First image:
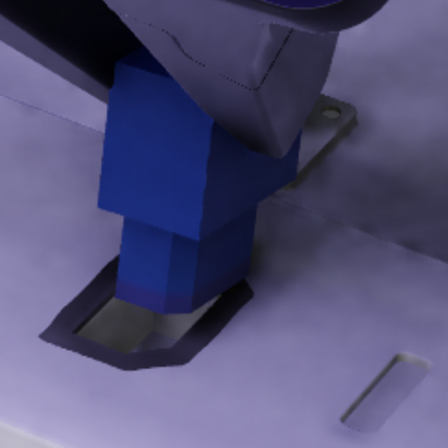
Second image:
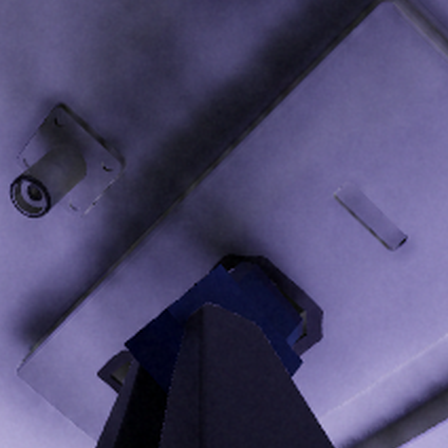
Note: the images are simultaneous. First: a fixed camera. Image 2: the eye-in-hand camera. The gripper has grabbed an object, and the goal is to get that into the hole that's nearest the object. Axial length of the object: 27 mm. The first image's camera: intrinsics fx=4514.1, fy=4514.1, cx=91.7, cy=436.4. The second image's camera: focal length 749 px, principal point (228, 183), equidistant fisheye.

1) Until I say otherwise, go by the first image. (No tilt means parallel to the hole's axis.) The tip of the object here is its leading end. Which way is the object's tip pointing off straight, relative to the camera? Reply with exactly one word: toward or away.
toward

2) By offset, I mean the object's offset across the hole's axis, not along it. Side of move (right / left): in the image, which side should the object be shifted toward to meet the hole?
Left

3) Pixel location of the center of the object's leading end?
(186, 283)

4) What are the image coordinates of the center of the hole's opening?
(156, 302)

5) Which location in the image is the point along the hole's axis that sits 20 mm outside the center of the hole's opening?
(167, 147)

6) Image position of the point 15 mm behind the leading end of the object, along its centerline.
(201, 152)

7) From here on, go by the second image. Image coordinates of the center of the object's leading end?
(265, 302)

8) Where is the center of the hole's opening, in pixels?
(264, 306)

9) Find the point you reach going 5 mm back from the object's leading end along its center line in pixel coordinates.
(253, 315)

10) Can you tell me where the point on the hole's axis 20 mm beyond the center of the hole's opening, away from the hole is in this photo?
(234, 375)

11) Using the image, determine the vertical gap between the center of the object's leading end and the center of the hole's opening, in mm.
2.9 mm

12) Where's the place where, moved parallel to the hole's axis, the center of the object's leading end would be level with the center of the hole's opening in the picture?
(269, 293)

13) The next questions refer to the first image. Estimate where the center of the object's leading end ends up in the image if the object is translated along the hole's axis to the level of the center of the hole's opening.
(185, 305)
